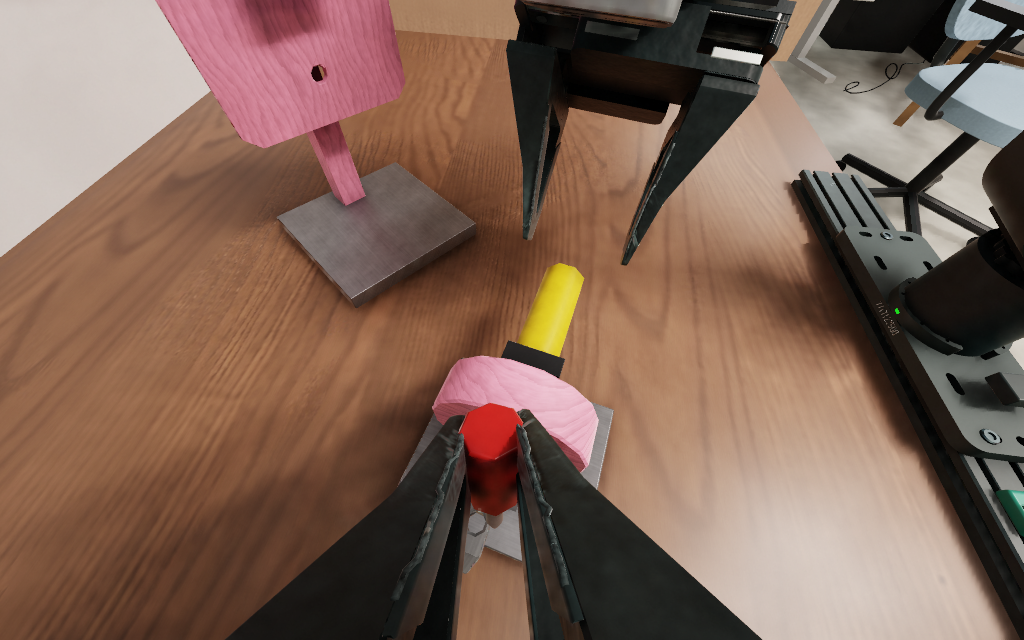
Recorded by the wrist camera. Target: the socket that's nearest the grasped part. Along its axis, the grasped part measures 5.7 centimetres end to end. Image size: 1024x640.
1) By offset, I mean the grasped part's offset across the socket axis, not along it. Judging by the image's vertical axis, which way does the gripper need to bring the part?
Up
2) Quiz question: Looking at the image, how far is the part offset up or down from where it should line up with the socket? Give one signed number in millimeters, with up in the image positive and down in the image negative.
-2.1 mm
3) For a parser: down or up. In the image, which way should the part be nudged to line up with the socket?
up
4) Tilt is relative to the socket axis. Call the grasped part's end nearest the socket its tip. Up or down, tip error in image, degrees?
Down 16°
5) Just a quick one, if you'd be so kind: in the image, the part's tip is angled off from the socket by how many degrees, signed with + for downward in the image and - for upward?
+16°
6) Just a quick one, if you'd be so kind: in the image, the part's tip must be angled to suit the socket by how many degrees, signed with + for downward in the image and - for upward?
-16°
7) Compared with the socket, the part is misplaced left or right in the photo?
Right
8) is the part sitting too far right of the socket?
yes
